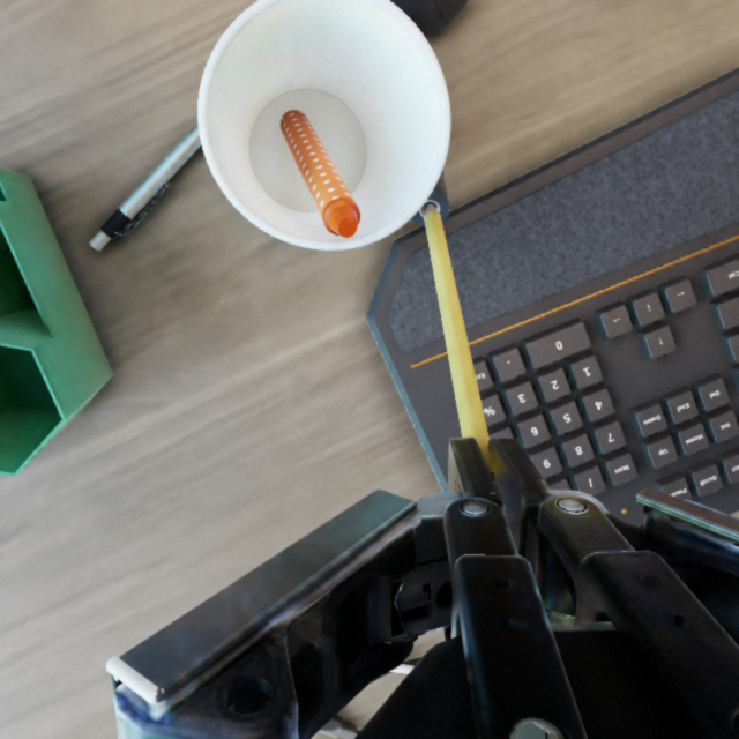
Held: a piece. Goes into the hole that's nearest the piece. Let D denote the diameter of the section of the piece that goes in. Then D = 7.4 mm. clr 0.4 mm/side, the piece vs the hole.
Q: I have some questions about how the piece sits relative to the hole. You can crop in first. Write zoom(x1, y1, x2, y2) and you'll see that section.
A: zoom(380, 120, 500, 240)
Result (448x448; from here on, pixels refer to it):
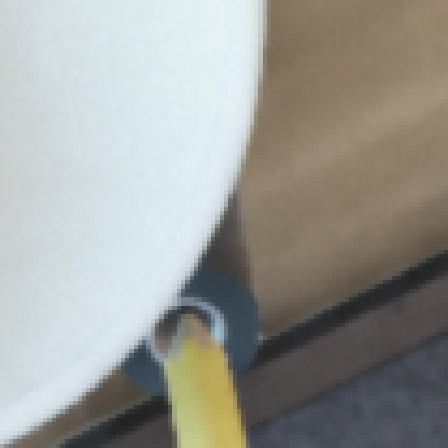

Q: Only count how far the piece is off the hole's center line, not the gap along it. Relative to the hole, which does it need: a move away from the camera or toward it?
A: away

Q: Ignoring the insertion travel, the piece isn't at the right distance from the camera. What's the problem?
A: It's too close to the camera.

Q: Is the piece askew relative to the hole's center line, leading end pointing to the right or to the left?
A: Left

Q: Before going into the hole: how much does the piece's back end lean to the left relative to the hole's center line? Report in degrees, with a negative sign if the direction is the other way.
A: -2

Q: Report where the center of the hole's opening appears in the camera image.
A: (185, 334)

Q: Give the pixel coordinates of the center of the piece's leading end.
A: (184, 304)

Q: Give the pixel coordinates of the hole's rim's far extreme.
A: (189, 363)

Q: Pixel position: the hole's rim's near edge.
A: (182, 304)

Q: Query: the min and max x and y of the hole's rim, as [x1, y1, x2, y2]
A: [152, 304, 219, 363]

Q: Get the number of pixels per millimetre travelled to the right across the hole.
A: 8.2

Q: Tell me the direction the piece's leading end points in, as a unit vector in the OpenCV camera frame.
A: [-0.02, -0.65, 0.76]

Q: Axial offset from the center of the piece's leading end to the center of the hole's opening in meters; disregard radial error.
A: 0.0058 m

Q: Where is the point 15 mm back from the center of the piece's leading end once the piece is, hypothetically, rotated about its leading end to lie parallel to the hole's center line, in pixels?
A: (193, 373)

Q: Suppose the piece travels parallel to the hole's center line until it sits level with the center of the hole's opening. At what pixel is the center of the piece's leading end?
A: (181, 279)
